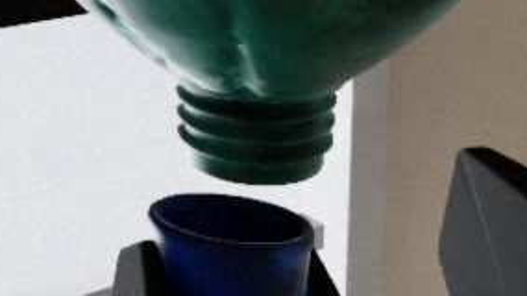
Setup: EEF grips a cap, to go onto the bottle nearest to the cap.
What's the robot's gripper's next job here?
Swing the cap's tail end 3° to the right and 8° away from the viewer, pivoting on its leading end. Move the cap 4.5 mm to the right and 7.4 mm toward the viewer. Then slide it straight on.
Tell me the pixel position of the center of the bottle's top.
(253, 159)
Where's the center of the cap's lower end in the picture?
(230, 217)
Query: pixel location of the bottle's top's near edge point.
(253, 186)
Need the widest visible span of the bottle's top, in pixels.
140 px
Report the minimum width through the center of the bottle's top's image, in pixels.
51 px
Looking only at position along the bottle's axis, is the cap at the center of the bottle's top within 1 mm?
no
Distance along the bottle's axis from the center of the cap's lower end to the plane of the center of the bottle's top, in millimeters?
16.1 mm
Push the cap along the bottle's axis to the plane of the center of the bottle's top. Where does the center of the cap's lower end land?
(231, 144)
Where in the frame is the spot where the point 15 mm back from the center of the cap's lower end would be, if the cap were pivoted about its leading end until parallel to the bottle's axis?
(229, 283)
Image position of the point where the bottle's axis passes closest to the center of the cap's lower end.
(252, 234)
